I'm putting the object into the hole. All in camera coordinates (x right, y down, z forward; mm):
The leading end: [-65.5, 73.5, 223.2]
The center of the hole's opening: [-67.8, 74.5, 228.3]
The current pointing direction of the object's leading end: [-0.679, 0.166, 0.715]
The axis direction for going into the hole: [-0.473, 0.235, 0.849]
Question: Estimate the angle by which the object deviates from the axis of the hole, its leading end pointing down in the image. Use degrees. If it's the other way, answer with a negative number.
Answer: -1.8
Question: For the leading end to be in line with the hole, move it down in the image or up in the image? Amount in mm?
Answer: 0.3 mm up
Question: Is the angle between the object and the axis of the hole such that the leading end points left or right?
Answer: left
